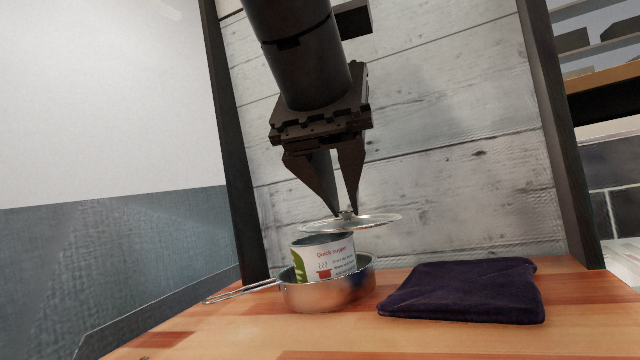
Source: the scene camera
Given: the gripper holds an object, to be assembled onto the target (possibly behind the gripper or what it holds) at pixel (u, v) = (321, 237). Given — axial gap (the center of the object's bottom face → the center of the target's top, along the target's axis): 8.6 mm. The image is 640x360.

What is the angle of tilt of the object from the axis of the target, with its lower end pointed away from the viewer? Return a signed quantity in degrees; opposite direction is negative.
-1
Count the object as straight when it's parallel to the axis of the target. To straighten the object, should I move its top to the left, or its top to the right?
Top to the left
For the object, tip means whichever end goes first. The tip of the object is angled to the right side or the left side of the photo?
It is angled to the left side.
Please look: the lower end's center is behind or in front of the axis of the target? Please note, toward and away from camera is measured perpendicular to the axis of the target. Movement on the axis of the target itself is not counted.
in front
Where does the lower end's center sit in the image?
(348, 225)
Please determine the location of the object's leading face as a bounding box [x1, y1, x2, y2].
[302, 218, 395, 234]
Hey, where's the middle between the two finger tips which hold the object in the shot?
(346, 211)
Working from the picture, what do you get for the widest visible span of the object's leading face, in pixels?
93 px
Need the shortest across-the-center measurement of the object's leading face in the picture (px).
11 px
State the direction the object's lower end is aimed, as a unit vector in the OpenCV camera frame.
[0.13, 0.99, -0.03]
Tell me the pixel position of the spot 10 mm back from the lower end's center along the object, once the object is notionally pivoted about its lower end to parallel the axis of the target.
(346, 214)
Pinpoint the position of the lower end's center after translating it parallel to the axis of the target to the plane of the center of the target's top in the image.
(350, 234)
